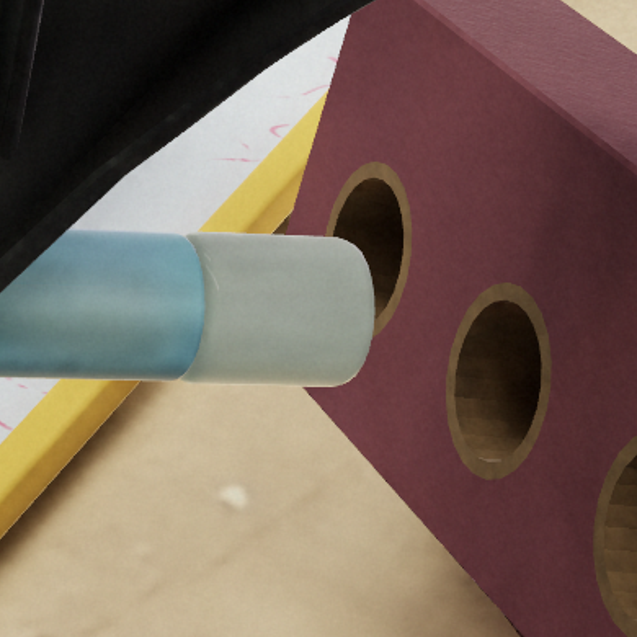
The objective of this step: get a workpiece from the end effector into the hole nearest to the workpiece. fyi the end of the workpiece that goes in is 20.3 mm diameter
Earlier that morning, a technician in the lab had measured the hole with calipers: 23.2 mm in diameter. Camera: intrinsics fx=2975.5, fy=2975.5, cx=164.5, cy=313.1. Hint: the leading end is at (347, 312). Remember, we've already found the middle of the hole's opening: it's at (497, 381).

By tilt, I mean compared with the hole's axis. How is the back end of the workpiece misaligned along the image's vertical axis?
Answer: Tilted down
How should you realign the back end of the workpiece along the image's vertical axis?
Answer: Tilt it up
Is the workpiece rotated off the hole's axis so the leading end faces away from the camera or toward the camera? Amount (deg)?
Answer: toward, 2°
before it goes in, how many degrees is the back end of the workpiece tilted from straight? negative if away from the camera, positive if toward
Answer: -2°
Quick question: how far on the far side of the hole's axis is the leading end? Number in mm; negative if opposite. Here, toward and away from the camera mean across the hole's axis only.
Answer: -7.0
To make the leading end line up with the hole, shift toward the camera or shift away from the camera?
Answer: away
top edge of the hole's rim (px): (505, 299)
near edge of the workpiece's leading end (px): (380, 315)
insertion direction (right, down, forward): [0.90, 0.10, 0.42]
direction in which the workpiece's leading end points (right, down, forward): [0.92, 0.03, 0.38]
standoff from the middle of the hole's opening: 29.3 mm
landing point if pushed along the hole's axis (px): (528, 332)
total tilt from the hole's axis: 5°
